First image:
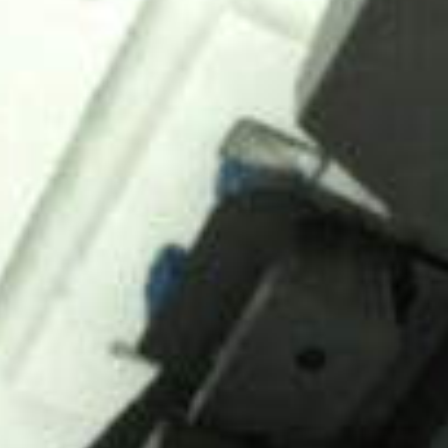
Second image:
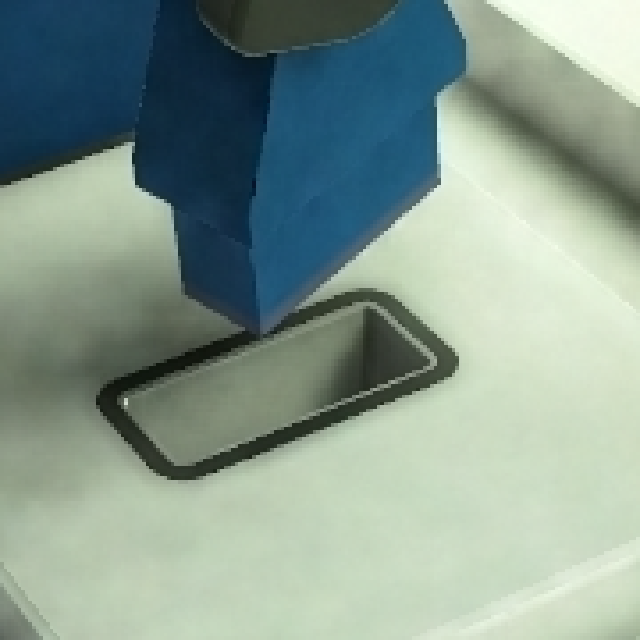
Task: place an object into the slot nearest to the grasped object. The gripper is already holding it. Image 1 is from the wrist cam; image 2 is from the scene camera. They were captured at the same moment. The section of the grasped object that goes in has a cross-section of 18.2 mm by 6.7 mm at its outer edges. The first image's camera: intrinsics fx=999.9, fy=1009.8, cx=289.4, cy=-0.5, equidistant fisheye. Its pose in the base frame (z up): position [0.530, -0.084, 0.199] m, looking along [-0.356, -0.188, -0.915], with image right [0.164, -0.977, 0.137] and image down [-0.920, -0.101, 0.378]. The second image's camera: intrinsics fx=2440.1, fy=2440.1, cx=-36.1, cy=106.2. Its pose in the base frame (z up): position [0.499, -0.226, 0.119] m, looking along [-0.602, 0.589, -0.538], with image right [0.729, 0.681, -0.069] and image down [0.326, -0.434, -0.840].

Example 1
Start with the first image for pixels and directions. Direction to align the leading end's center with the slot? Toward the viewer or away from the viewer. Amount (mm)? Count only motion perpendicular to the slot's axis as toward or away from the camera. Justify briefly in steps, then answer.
The first image: leading end at [258, 179], slot at [274, 156]
The second image: leading end at [313, 237], slot at [278, 379]
Let g be the gap along the axis, d the offset away from the first image's camera, and s the offset to the right in the first image
s ≈ -4.4 mm
In the first image it looks 3.7 mm out along the axis: 0.53 g + 0.85 d + 0.02 s = 3.7
In the second image it looks 9.3 mm out along the axis: 0.77 g + 0.19 d - 0.6 s = 9.3
Solving: g = 8.9 mm, d = -1.1 mm
=> 1.1 mm away
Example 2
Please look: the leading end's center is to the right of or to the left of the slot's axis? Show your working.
Leading end at [258, 179], slot at [274, 156]
Gap along the axis ≈ 8.8 mm
Pushed straight in, it lands at [253, 157]
Its miss has a component of 20.5 px to the left
Scale that way ≈ 4.64 px/mm
Offset = 20.5 / 4.64 = 4.4 mm
=> Left
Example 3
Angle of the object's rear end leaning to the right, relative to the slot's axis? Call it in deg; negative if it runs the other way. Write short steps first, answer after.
Leading end at [258, 179]
10 mm back along its center line: [270, 206]
If it were straight, that would be at [263, 206]
The difference has a component of 6.7 px to the right
At about 5.02 px/mm, that's 6.7 / 5.02 = 1.3 mm
Its rear end leans asin(1.3 / 10) = 7° that way, so its leading end points to the left
=> 7
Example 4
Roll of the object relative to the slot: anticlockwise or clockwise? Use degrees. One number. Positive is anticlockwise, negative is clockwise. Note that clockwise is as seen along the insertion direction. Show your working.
Across its leading end, its midline runs from [216, 176] to [299, 181]
Matched to the slot, that would run from [220, 166] to [294, 191]
So it's rolled about 16° anticlockwise
=> 16
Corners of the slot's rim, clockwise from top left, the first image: [243, 125], [322, 159], [304, 186], [226, 153]
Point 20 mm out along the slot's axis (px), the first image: [287, 208]
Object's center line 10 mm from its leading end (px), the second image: [302, 120]
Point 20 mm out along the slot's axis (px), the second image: [277, 127]
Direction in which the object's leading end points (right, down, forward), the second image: [0.16, 0.77, 0.62]
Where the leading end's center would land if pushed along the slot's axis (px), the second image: [312, 343]
